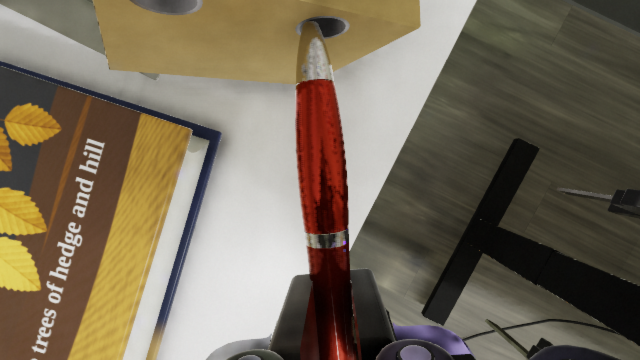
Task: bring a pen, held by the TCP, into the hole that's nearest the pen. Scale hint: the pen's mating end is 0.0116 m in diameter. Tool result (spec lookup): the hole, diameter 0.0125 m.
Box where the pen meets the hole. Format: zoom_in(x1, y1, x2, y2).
zoom_in(190, 0, 470, 280)
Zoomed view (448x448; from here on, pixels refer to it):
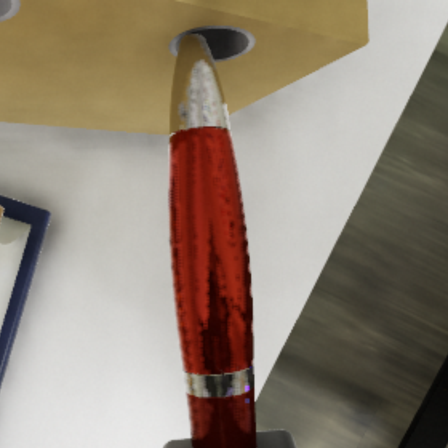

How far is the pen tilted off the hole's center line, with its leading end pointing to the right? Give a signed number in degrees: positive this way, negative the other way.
-1

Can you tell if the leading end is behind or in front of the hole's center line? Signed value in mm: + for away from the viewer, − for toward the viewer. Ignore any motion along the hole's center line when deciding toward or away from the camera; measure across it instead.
-4.7

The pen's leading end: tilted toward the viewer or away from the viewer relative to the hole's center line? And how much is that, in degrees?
Toward, 1°

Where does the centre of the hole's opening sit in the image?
(211, 45)

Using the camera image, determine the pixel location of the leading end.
(192, 38)

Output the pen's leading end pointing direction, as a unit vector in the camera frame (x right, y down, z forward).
[-0.08, -0.99, -0.08]

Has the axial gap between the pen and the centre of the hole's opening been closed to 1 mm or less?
Yes

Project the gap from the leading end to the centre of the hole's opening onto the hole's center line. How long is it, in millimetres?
0.6 mm

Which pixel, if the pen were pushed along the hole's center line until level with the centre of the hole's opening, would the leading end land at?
(192, 34)

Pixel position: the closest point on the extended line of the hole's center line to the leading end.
(212, 49)

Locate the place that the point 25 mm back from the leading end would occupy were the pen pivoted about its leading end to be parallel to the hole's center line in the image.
(202, 196)

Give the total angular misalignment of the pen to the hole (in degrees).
2°
